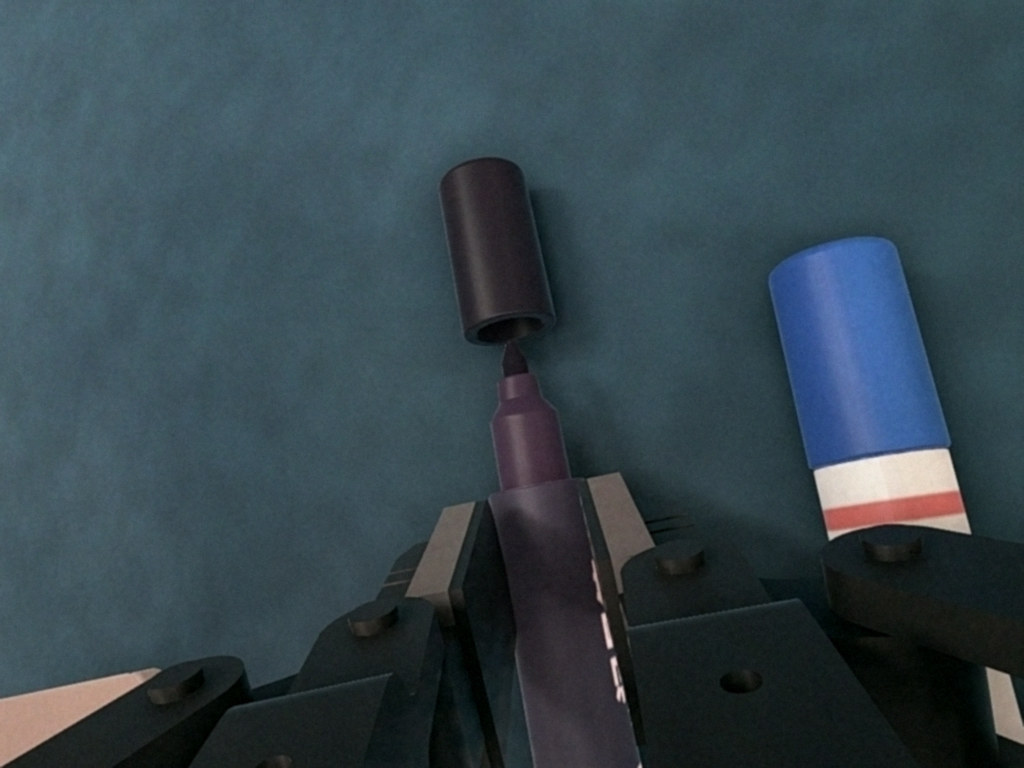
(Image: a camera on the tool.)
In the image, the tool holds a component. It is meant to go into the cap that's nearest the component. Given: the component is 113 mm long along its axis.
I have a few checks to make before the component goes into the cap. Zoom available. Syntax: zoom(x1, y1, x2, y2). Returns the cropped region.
zoom(380, 240, 700, 560)
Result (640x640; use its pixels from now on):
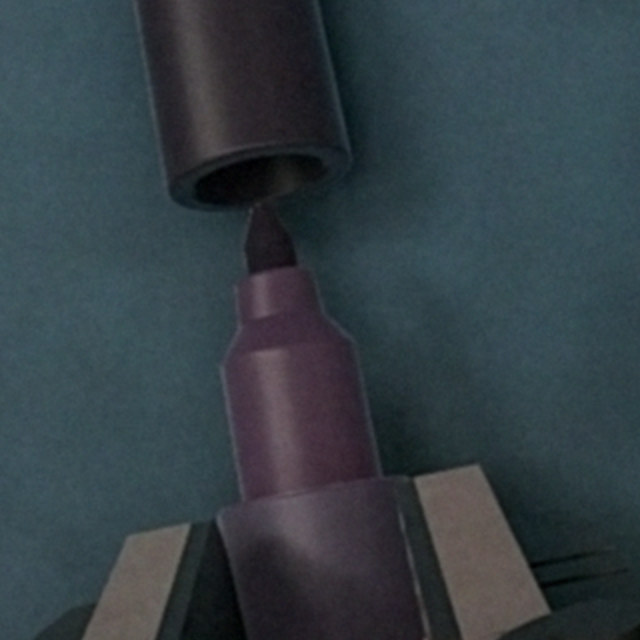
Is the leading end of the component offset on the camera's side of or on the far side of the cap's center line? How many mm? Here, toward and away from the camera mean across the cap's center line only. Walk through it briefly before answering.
Leading end at (260, 205), cap at (259, 180)
Gap along the axis ≈ 4.9 mm
Pushed straight in, it lands at (250, 153)
Its miss has a component of 28.4 px towards the camera
Scale that way ≈ 3.65 px/mm
Offset = 28.4 / 3.65 = 7.8 mm
So: 7.8 mm to the camera's side
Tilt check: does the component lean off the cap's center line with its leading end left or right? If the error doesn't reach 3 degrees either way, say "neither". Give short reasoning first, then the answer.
Leading end at (260, 205)
30 mm back along its center line: (323, 546)
If it were straight, that would be at (326, 544)
The difference has a component of 3.5 px left
At about 12.0 px/mm, that's 3.5 / 12.0 = 0.3 mm
Its rear end leans asin(0.3 / 30) = 1° that way, so its leading end points right
So: neither
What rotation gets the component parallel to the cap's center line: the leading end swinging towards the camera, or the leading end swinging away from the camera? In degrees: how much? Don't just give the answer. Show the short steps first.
If it were straight, the component would be seen about 72° from end-on
It's seen about 76° from end-on
Its rear end leans 76 - 72 = 4° away from the camera, so its leading end points towards the camera
So: 4 degrees away
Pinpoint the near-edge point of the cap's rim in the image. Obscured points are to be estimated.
(255, 158)
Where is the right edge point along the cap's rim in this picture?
(326, 167)
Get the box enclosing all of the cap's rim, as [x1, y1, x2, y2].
[193, 154, 325, 204]
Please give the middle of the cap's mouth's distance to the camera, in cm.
14.2 cm
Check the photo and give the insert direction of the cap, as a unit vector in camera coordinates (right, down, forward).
[-0.18, -0.95, 0.26]
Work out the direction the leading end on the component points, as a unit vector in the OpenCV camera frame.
[-0.17, -0.97, 0.19]
